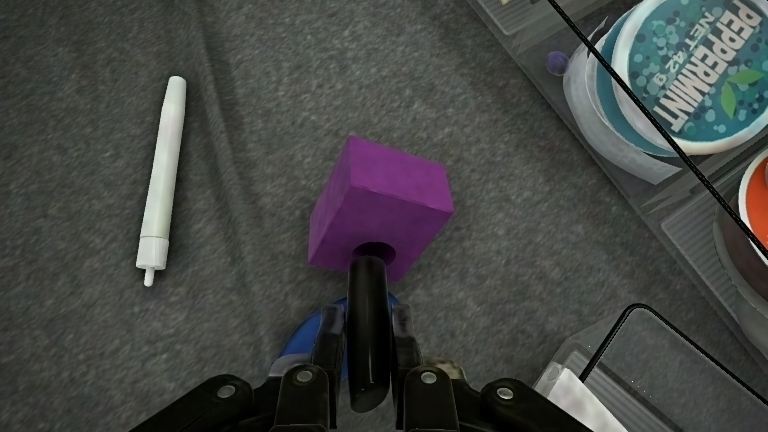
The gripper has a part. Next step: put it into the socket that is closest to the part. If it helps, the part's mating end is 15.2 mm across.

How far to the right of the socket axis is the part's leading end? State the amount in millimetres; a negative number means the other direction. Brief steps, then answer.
Leading end at (367, 264), socket at (373, 255)
Gap along the axis ≈ 6.1 mm
Pushed straight in, it lands at (366, 252)
Its miss has a component of 6.9 px to the left
Scale that way ≈ 2.49 px/mm
Offset = 6.9 / 2.49 = 2.8 mm
Answer: -2.8
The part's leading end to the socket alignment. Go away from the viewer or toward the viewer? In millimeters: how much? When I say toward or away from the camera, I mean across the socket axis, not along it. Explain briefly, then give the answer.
Leading end at (367, 264), socket at (373, 255)
Gap along the axis ≈ 6.1 mm
Pushed straight in, it lands at (366, 252)
Its miss has a component of 3.7 px toward the viewer
Scale that way ≈ 1.53 px/mm
Offset = 3.7 / 1.53 = 2.4 mm
Answer: 2.4 mm away
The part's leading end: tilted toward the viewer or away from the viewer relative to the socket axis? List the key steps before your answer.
Leading end at (367, 264)
50 mm back along its center line: (368, 397)
If it were straight, that would be at (373, 391)
The difference has a component of 5.8 px away from the viewer
At about 1.22 px/mm, that's 5.8 / 1.22 = 4.8 mm
Its rear end leans asin(4.8 / 50) = 6° that way, so its leading end points toward the viewer
Answer: Toward
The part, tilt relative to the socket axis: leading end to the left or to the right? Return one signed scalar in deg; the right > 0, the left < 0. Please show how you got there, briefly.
Leading end at (367, 264)
50 mm back along its center line: (368, 397)
If it were straight, that would be at (373, 391)
The difference has a component of 5.5 px to the left
At about 3.12 px/mm, that's 5.5 / 3.12 = 1.8 mm
Its rear end leans asin(1.8 / 50) = 2° that way, so its leading end points to the right
Answer: 2
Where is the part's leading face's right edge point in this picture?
(385, 264)
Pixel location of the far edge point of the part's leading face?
(367, 274)
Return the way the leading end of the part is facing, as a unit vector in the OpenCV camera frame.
[-0.03, -0.80, 0.60]
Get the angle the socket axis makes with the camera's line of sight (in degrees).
52
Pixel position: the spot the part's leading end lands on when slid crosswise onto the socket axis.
(374, 268)
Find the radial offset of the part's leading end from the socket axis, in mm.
3.7
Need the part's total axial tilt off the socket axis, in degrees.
6
